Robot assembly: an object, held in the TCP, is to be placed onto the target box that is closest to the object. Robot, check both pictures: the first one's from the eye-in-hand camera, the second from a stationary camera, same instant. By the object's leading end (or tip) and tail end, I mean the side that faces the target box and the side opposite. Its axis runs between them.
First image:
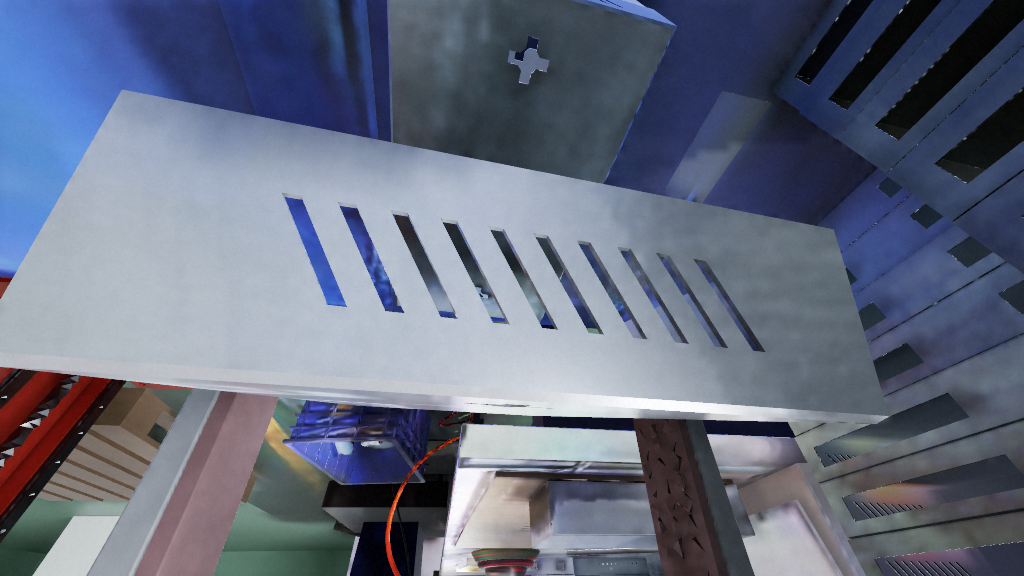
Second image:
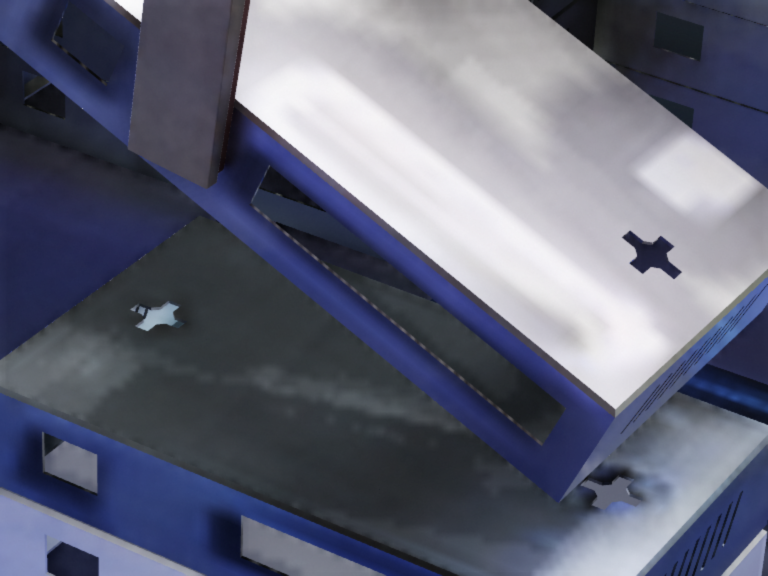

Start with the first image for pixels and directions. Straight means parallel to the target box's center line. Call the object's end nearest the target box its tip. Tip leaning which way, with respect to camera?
Toward the camera.
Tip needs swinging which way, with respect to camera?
Away from the camera.
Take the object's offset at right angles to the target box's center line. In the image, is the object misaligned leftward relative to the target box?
Yes
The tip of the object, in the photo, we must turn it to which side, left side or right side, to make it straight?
left
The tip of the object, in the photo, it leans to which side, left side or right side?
right
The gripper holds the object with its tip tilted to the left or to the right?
The tip is tilted to the right.
